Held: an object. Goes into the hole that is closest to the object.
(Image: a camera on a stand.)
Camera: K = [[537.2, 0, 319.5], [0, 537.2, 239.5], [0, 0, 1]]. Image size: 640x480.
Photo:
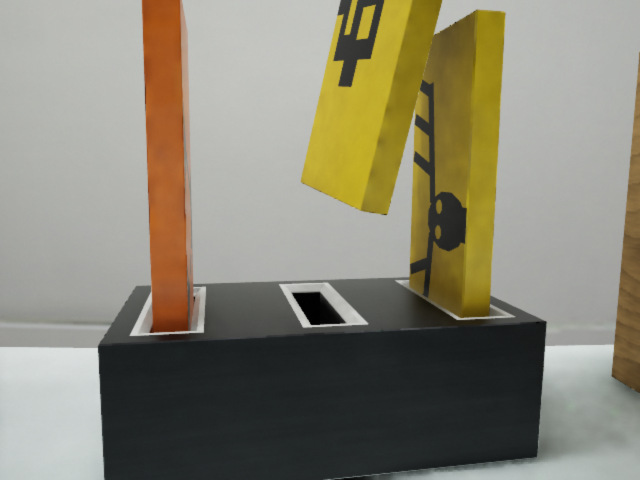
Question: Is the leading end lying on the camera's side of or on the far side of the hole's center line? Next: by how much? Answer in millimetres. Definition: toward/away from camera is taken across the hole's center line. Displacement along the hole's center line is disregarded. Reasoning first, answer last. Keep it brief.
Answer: Leading end at (339, 197), hole at (317, 301)
Gap along the axis ≈ 25.6 mm
Pushed straight in, it lands at (337, 303)
Its miss has a component of 1.4 px towards the camera
Scale that way ≈ 1.02 px/mm
Offset = 1.4 / 1.02 = 1.4 mm
=> Camera's side, 1.4 mm
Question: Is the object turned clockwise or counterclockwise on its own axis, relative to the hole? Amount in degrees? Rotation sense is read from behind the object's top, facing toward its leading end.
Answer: Counterclockwise, 13°
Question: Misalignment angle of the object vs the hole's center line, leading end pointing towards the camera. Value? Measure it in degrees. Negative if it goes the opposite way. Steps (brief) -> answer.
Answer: If it were straight, the object would be seen about 87° from end-on
It's seen about 84° from end-on
Its top leans 87 - 84 = 3° towards the camera, so its leading end points away from the camera
=> -3
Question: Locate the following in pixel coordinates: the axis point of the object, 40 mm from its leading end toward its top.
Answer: (380, 22)
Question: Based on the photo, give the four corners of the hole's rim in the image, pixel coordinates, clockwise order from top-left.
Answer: (285, 285), (322, 284), (358, 322), (310, 324)
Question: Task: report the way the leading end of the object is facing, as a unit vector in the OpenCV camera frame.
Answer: [-0.22, 0.96, 0.19]
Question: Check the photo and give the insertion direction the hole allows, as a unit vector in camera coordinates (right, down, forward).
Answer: [-0.01, 0.99, 0.14]
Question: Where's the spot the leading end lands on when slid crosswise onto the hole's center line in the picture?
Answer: (318, 196)
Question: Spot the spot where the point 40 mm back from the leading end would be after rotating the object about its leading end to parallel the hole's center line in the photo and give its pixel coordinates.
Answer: (341, 20)
